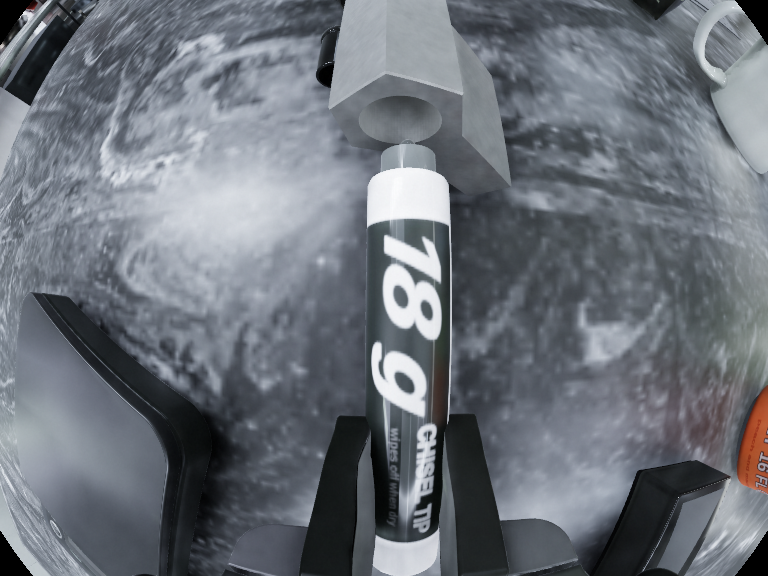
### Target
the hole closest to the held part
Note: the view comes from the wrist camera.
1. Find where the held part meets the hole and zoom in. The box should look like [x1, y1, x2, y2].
[250, 80, 700, 530]
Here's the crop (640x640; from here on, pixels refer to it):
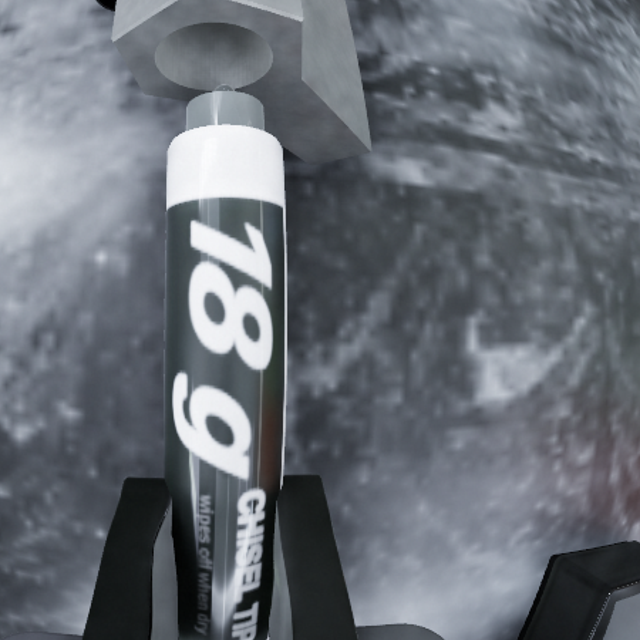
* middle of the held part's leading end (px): (224, 85)
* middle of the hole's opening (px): (213, 60)
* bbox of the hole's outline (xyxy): [154, 22, 273, 90]
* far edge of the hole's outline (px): (214, 90)
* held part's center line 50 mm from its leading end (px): (225, 405)
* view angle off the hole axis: 53°
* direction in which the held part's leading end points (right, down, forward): [0.01, -1.00, 0.06]
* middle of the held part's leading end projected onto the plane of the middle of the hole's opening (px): (224, 73)
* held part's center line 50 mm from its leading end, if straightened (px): (224, 408)
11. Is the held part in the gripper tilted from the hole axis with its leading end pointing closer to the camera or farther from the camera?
closer
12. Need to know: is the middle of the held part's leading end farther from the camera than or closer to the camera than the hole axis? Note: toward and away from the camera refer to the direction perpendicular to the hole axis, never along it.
farther
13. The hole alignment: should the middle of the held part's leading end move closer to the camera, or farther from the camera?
closer
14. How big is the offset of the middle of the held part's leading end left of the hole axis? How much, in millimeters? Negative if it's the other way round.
-1.6
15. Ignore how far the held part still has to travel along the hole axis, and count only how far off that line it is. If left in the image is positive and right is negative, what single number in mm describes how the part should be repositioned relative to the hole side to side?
+1.6 mm
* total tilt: 3°
